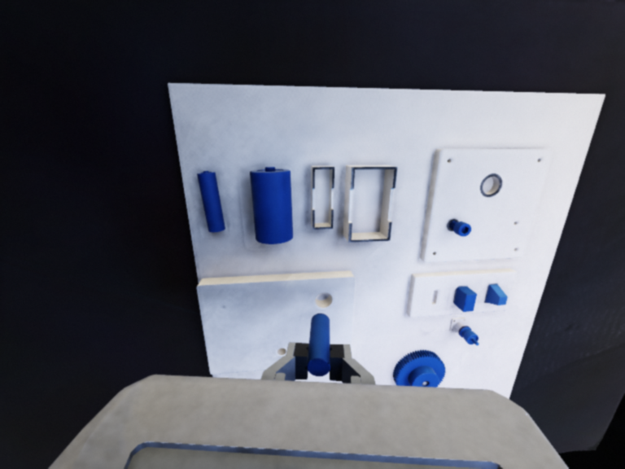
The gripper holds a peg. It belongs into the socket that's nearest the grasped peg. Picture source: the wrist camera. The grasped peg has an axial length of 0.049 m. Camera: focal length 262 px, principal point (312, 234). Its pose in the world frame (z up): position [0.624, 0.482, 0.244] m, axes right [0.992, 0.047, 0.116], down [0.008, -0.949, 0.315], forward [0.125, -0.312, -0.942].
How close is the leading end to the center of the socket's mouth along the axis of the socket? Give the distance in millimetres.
39.7 mm
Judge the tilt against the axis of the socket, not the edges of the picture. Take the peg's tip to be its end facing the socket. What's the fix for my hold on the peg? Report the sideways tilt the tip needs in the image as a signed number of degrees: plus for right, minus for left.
-10°
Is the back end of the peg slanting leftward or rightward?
It slants leftward.
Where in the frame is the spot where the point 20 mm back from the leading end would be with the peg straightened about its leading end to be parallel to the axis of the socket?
(324, 337)
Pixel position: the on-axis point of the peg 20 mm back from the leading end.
(319, 337)
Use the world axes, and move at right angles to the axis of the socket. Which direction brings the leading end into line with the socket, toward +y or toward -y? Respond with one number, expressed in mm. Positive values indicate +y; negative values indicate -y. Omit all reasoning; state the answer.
-5.6
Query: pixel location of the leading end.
(320, 320)
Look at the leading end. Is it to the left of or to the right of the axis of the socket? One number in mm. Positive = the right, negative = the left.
-7.7
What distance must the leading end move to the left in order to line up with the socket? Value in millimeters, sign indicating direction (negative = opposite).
-7.7
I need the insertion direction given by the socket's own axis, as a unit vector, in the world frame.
[0.00, 0.00, -1.00]
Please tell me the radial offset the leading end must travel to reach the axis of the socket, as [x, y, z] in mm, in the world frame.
[9.6, -5.6, 0.0]
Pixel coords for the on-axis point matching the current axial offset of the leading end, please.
(331, 326)
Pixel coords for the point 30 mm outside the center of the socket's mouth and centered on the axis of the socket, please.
(329, 319)
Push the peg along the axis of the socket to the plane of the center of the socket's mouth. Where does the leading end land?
(314, 295)
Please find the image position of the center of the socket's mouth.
(323, 300)
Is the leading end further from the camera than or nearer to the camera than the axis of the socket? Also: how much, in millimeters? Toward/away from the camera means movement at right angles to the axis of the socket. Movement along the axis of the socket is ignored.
8.0 mm nearer
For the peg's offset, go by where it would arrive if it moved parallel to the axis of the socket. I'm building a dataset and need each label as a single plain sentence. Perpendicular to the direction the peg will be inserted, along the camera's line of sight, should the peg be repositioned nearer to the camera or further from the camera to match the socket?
It should be repositioned further from the camera.
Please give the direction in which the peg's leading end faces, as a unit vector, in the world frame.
[0.17, 0.02, -0.99]
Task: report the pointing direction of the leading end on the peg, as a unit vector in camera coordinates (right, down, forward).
[0.05, -0.33, 0.94]
